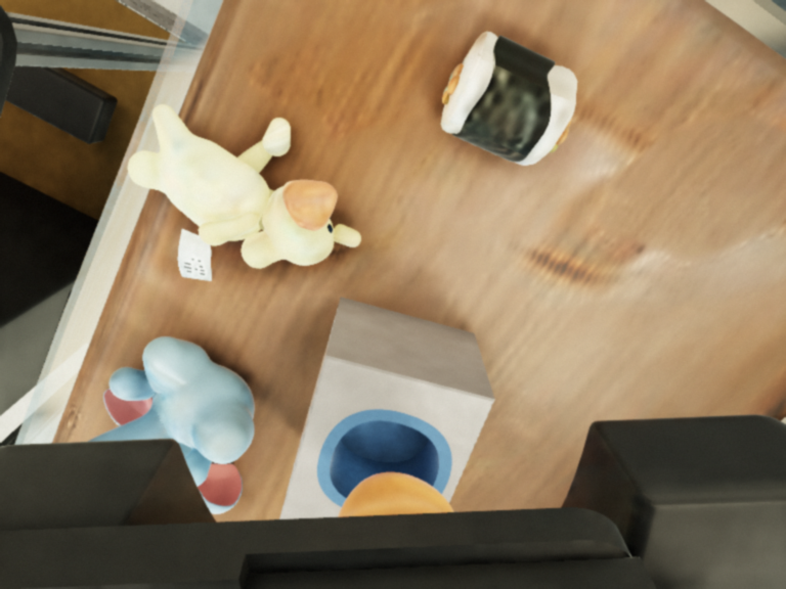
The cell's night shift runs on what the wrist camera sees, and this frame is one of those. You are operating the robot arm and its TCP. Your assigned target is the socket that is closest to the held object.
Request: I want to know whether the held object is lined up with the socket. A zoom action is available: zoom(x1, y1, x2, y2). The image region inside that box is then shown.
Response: zoom(250, 329, 510, 589)
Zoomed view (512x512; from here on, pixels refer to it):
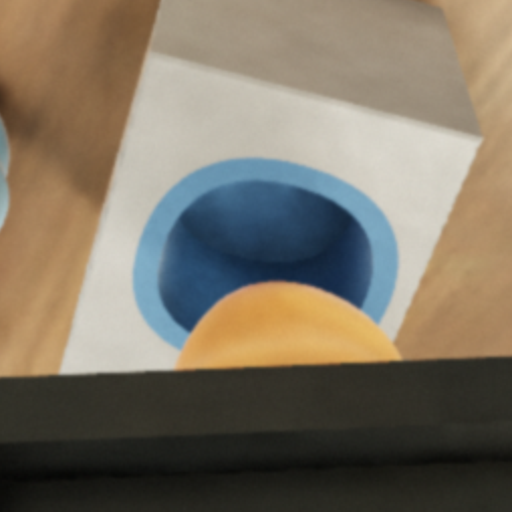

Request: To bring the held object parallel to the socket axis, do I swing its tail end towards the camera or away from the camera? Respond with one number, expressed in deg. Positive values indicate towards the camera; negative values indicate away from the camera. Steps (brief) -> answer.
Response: If it were straight, the held object would be seen about 46° from end-on
It's seen about 33° from end-on
Its tail end leans 46 - 33 = 13° towards the camera, so its leading end points away from the camera
Answer: -13

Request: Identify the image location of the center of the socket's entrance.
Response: [265, 272]

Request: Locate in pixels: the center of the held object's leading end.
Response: [286, 388]

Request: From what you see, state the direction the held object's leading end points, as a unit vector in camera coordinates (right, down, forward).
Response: [0.00, -0.16, 0.99]

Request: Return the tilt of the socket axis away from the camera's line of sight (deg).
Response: 41°

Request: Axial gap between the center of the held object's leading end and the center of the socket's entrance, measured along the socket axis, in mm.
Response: 27.0 mm

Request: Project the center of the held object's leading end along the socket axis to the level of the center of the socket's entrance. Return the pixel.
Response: [286, 271]
